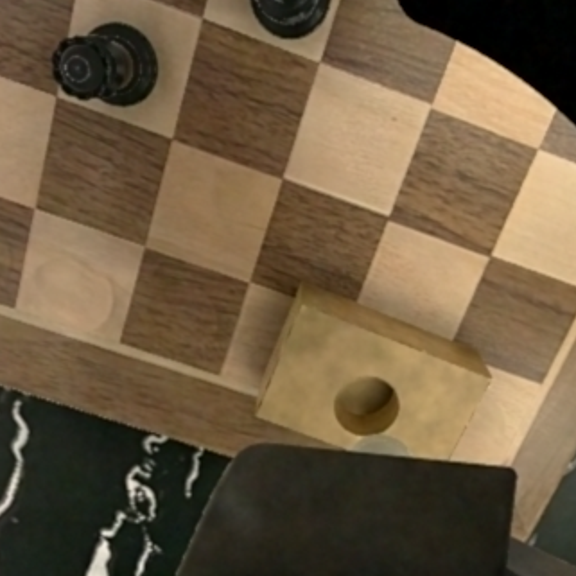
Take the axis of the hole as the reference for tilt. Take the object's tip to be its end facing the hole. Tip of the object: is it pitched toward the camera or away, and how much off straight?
Away, 7°
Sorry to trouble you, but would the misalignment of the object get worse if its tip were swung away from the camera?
Yes
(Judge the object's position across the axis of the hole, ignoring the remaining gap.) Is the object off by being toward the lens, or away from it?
Toward the lens, 1.7 mm.
